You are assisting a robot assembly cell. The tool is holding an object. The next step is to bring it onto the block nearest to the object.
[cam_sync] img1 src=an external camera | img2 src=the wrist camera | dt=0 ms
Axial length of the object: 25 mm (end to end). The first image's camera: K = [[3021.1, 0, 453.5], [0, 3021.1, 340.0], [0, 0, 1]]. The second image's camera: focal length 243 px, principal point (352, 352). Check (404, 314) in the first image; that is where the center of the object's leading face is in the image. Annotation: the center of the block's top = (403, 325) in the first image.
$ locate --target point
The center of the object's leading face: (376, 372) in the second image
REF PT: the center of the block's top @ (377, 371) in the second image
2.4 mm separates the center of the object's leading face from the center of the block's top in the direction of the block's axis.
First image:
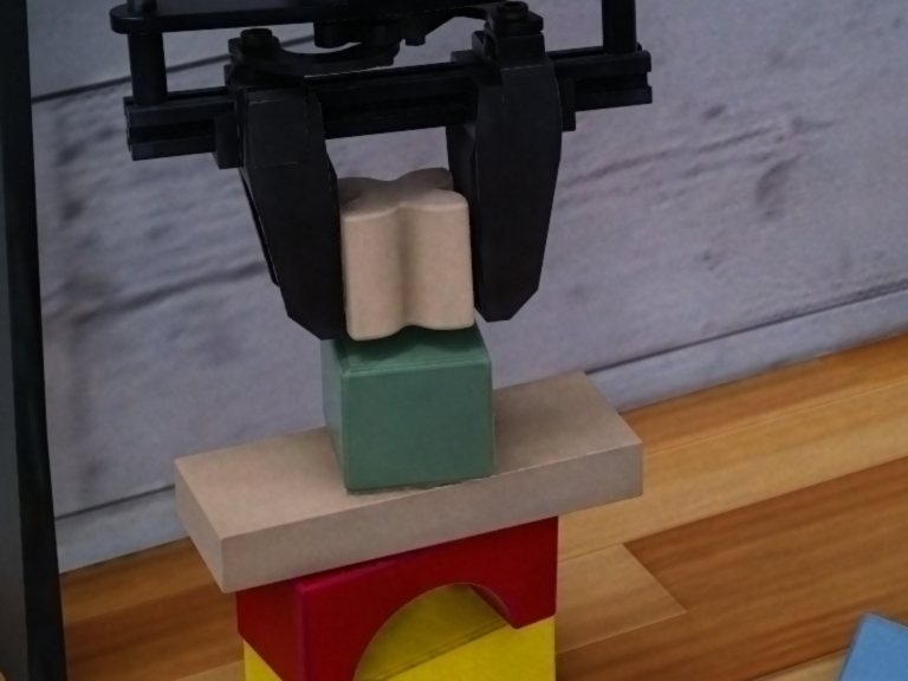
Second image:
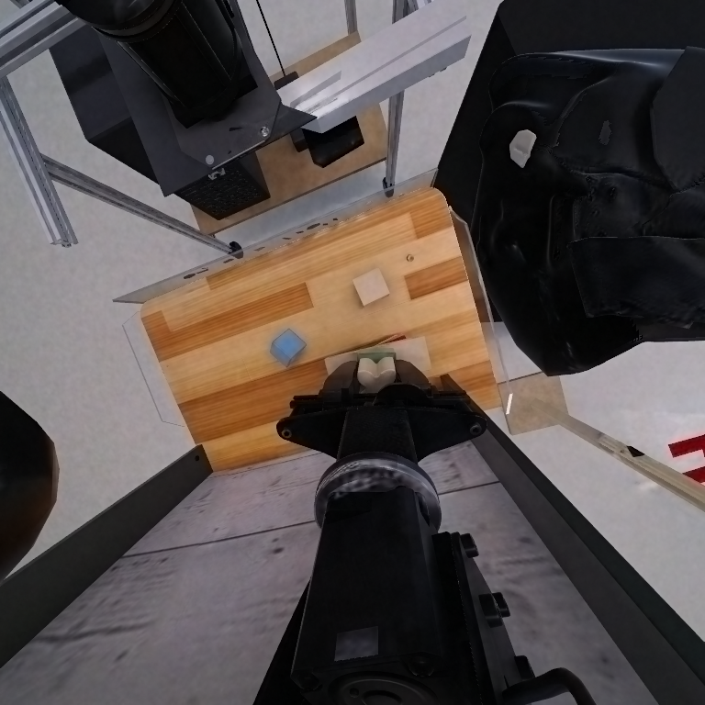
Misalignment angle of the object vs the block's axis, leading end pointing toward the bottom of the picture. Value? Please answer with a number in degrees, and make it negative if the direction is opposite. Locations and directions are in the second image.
-10
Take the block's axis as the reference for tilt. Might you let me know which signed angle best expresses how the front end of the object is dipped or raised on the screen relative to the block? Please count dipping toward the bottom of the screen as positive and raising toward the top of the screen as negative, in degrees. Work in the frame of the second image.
-10°
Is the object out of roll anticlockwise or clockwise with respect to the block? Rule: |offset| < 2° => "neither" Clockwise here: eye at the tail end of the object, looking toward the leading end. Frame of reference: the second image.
neither
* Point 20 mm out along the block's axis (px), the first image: (400, 234)
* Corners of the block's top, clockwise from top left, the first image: (318, 295), (461, 280), (490, 355), (341, 371)
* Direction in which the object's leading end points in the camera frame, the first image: [0.05, 0.93, 0.36]
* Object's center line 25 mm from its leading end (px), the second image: (376, 387)
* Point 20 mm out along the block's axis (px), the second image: (376, 378)
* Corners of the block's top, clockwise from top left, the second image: (357, 353), (396, 352), (397, 390), (358, 390)
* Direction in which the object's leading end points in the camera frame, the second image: [0.09, -0.31, 0.94]
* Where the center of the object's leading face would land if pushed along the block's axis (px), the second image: (376, 371)
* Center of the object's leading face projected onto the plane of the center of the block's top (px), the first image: (404, 324)
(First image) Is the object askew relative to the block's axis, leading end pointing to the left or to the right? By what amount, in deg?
Right, 2°
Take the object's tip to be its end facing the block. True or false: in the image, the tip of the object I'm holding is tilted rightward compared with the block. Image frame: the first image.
True
